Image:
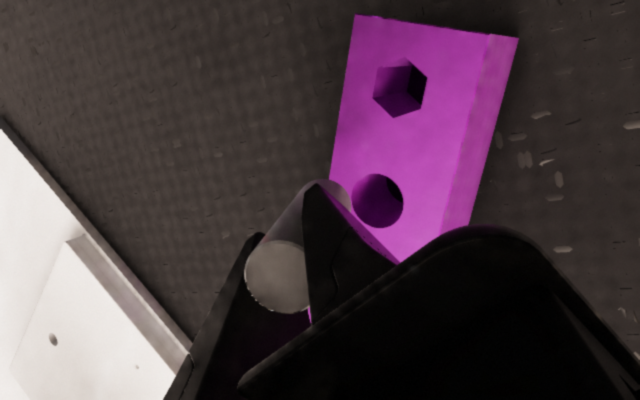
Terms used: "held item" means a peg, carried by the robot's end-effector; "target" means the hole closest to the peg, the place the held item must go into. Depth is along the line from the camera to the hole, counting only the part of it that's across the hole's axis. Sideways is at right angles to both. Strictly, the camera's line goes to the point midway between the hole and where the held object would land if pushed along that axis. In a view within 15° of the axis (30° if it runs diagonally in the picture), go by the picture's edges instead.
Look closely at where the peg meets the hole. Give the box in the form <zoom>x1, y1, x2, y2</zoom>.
<zoom>160, 20, 500, 360</zoom>
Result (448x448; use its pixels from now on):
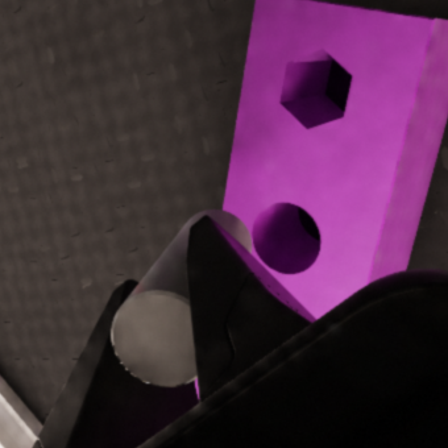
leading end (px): x=216, y=244
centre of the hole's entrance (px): x=285, y=238
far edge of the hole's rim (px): x=257, y=254
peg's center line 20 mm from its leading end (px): x=198, y=275
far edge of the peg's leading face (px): x=187, y=262
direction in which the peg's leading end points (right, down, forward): [0.18, -0.29, 0.94]
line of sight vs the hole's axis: 27.7°
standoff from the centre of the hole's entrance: 17.6 mm
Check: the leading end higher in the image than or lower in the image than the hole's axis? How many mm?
6.8 mm higher
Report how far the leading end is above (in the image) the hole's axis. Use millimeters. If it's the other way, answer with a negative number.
+6.8
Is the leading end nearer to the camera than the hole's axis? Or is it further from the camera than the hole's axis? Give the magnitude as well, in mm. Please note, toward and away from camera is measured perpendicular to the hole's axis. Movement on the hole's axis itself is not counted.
6.3 mm further
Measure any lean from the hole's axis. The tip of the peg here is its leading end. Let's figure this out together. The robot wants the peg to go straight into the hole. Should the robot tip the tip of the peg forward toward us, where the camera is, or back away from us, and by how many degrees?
Forward toward us, 15.6 degrees.
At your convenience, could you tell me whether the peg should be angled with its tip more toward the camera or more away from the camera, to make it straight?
Toward
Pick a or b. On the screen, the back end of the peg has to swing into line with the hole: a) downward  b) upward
b
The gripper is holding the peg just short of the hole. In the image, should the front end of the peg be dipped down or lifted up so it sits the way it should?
down
